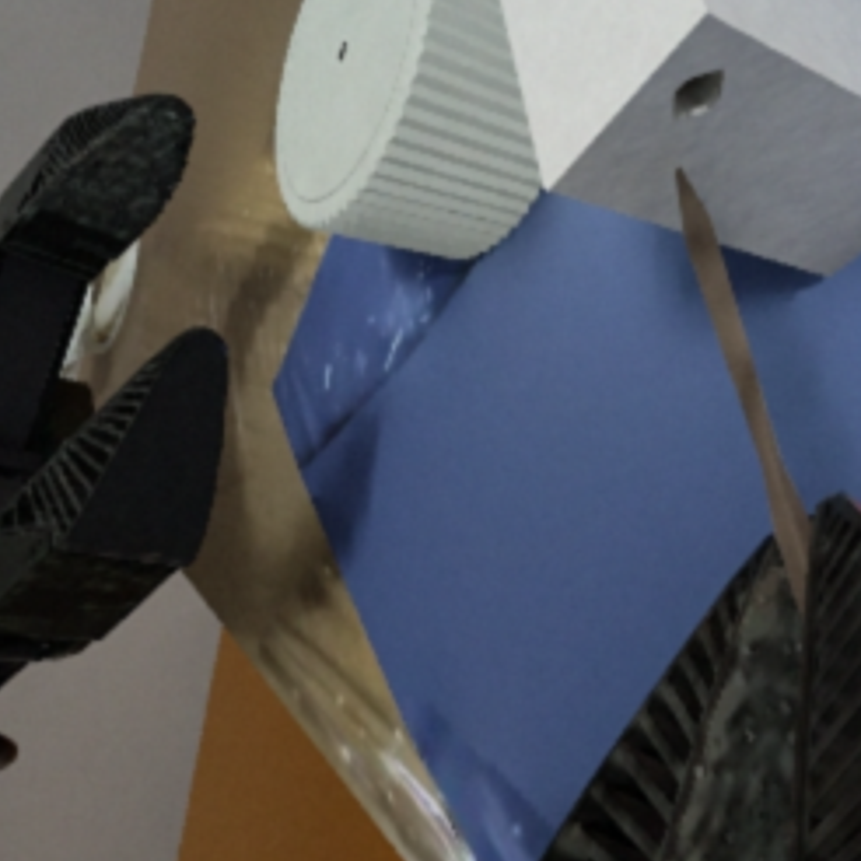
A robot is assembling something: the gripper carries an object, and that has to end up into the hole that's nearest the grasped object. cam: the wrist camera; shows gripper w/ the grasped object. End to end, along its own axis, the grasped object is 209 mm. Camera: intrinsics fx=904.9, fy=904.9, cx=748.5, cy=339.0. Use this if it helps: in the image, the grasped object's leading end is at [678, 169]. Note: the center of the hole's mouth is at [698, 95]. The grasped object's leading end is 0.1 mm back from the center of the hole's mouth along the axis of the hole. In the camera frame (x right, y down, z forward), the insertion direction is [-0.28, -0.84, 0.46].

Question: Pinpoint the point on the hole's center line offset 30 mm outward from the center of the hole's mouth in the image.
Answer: [770, 300]
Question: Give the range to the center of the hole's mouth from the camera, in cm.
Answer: 11.3 cm
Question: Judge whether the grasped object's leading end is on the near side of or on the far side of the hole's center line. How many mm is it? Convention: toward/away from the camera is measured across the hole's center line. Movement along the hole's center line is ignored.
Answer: far side, 12.0 mm
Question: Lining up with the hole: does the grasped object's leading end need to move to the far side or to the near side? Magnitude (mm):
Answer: near side, 12.0 mm
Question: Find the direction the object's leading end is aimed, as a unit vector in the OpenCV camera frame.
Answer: [-0.28, -0.84, 0.47]
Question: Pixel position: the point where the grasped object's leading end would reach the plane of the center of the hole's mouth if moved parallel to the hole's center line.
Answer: [677, 169]
